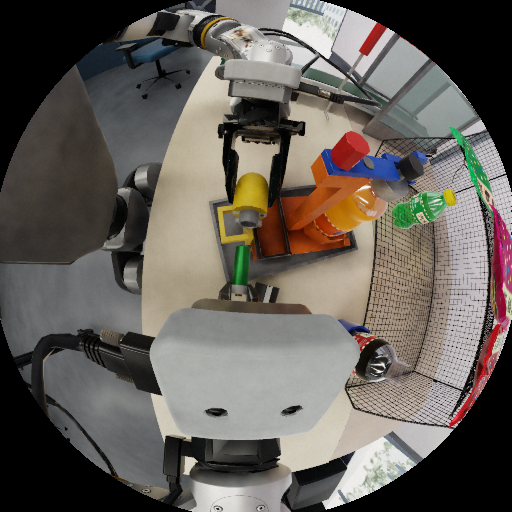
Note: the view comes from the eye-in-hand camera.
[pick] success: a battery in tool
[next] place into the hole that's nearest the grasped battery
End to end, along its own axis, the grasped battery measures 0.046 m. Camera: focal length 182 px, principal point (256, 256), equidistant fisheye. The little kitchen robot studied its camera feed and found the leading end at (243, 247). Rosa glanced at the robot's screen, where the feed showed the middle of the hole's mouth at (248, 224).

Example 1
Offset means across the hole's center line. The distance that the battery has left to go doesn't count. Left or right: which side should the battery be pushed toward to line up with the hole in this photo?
right

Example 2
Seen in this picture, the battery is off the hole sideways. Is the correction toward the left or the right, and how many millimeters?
Toward the right, 2 mm

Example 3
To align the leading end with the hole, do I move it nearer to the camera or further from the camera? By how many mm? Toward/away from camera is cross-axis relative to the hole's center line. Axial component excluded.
Can't tell exactly from this view: somewhere between 11 mm nearer and 0 mm. A closer look or another angle would help.
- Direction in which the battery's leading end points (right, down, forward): [0.09, -0.97, 0.21]
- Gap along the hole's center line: 22 mm
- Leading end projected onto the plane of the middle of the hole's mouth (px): (245, 225)
